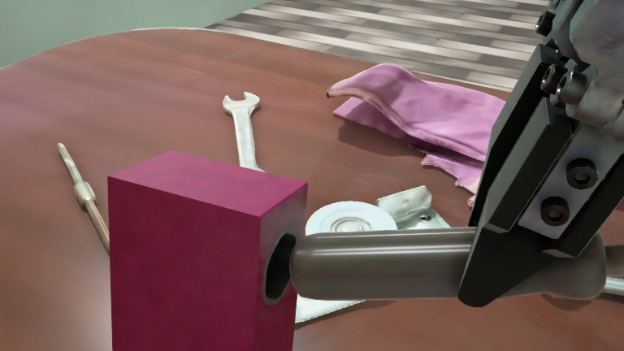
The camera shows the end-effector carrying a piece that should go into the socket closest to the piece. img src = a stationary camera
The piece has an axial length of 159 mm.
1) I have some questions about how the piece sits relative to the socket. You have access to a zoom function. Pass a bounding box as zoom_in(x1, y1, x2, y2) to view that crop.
zoom_in(240, 61, 530, 351)
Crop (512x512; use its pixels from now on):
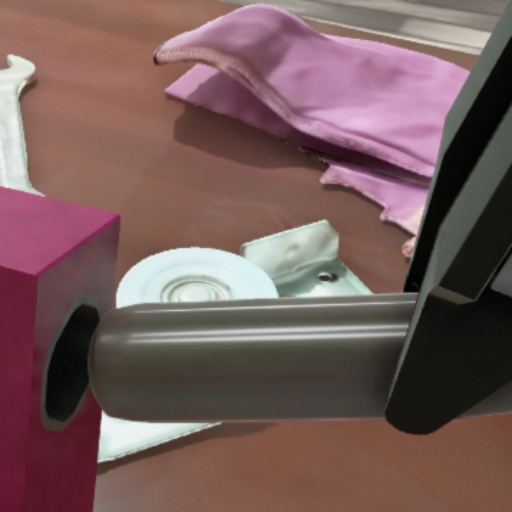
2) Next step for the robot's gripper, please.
Tilt the piece's back end 16.3° toward the bottom of the picture and 4.3° away from the viewer, pivoting on its leading end. Shift the piece 1 mm toward the bottom of the picture and 4 mm away from the viewer. Then guide it straight in.
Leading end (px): (99,364)
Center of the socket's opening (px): (73,362)
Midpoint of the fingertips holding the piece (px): (408,383)
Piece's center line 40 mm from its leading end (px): (332,358)
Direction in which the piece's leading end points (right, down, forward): [-0.93, 0.08, 0.35]
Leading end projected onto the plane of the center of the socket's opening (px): (68,355)
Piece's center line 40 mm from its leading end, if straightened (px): (327,432)
